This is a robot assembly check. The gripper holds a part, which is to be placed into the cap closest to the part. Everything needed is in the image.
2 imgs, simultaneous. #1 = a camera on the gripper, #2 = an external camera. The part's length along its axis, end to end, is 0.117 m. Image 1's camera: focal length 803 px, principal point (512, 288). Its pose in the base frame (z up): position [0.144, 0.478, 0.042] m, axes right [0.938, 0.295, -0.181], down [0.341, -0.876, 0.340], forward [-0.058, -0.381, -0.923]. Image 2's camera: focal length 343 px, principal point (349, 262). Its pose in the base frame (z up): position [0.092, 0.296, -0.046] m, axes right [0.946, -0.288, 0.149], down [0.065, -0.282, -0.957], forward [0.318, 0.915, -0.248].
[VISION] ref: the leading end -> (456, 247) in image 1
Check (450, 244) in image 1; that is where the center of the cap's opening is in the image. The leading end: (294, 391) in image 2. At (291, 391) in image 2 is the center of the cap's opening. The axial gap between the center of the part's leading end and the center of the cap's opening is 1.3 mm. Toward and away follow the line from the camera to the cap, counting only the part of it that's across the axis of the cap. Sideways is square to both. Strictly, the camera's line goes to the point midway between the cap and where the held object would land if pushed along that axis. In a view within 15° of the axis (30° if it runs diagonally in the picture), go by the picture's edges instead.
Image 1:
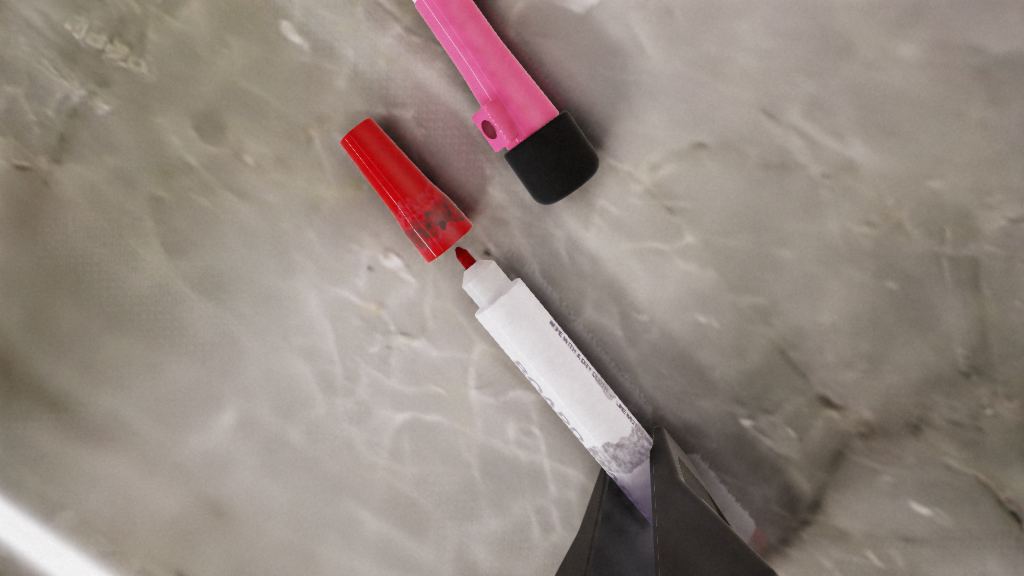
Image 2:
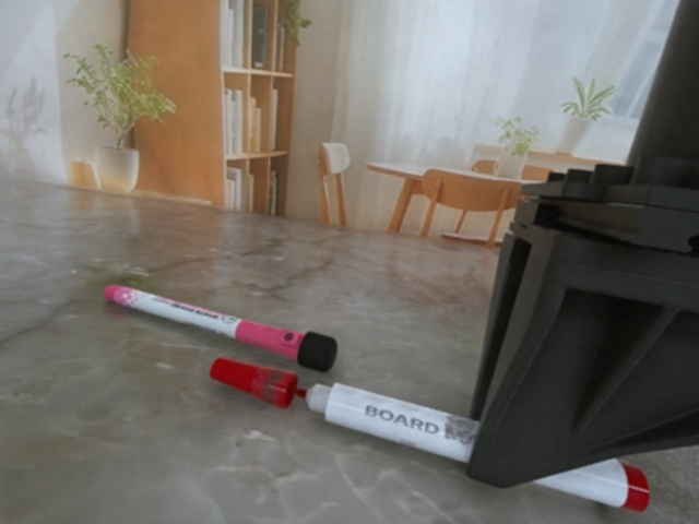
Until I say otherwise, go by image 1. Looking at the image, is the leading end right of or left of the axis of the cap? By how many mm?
Right, 0.5 mm

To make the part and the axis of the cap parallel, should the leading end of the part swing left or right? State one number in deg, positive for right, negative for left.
0

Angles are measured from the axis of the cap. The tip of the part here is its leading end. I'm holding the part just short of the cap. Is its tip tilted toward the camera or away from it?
Away from the camera.

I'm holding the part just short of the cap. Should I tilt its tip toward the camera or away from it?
Toward the camera.
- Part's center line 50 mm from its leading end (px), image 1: (589, 407)
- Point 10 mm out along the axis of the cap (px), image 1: (478, 277)
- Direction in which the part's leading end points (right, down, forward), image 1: [-0.63, -0.76, -0.13]
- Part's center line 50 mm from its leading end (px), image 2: (423, 427)
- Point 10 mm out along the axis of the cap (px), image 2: (314, 399)
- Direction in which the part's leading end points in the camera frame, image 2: [-0.96, -0.18, 0.22]
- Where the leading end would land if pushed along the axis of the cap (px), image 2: (291, 390)
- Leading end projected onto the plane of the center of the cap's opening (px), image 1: (452, 243)
